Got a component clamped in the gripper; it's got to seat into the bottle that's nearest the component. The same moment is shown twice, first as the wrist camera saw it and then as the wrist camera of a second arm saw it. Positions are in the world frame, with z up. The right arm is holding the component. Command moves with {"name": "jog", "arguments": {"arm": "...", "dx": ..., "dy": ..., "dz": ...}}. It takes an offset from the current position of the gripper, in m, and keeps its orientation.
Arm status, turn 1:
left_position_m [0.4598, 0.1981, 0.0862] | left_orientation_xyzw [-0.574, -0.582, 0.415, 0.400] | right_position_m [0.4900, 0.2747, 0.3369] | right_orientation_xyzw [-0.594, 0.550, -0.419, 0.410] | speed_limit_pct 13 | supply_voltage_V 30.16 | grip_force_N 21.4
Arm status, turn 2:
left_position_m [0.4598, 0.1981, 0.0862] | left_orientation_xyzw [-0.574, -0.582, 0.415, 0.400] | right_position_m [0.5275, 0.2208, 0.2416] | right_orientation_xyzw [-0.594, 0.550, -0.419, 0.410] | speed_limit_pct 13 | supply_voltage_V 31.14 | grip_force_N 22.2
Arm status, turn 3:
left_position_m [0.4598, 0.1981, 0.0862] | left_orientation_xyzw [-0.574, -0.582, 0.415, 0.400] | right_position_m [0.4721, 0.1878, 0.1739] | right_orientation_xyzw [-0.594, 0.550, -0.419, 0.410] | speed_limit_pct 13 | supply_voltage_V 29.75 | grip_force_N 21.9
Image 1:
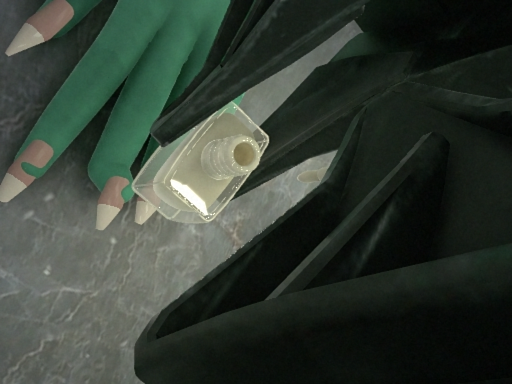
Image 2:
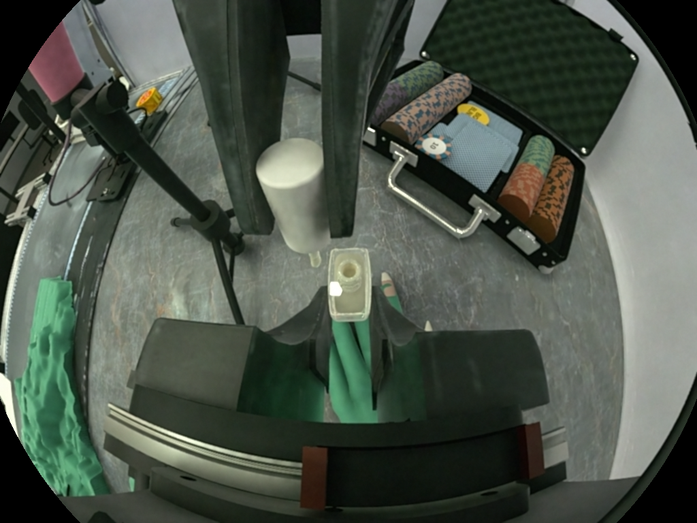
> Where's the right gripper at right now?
[0.4721, 0.1878, 0.1739]
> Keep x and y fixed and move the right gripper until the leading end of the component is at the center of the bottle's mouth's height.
{"name": "jog", "arguments": {"arm": "right", "dx": 0.0000, "dy": 0.0000, "dz": -0.0115}}
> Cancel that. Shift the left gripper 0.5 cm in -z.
{"name": "jog", "arguments": {"arm": "left", "dx": 0.0000, "dy": 0.0000, "dz": -0.0050}}
